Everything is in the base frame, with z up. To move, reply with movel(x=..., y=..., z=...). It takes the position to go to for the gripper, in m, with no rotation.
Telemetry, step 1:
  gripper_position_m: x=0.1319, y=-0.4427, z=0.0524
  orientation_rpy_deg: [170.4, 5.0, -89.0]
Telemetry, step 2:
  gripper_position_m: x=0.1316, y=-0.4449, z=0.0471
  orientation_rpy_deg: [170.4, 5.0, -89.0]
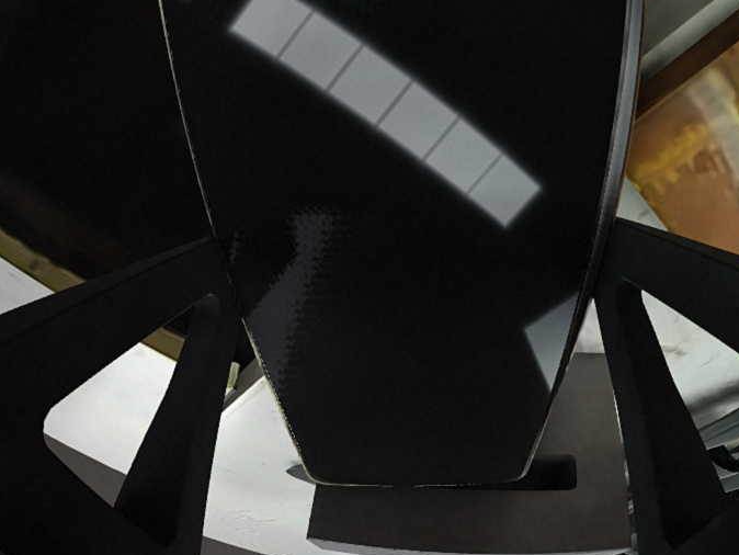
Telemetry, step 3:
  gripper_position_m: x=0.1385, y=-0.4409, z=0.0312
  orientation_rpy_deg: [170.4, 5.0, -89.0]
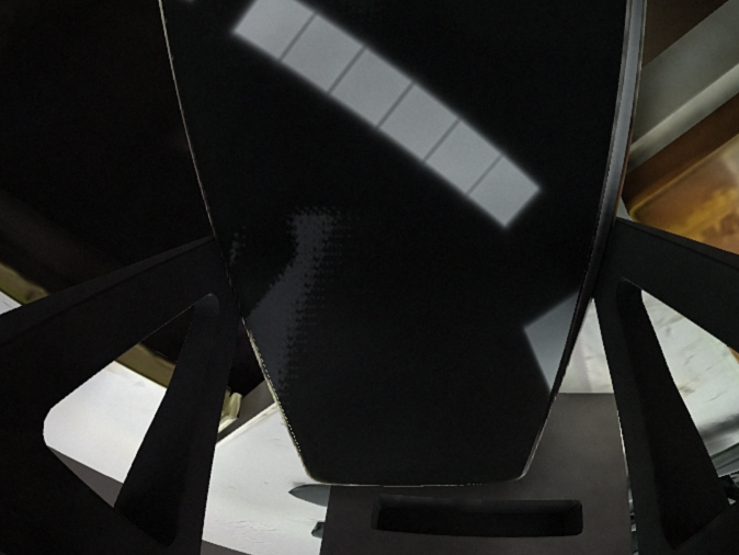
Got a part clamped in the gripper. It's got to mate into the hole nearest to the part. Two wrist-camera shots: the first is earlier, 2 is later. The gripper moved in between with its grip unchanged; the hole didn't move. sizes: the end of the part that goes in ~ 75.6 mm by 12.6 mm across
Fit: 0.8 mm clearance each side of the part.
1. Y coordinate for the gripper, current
-0.4409
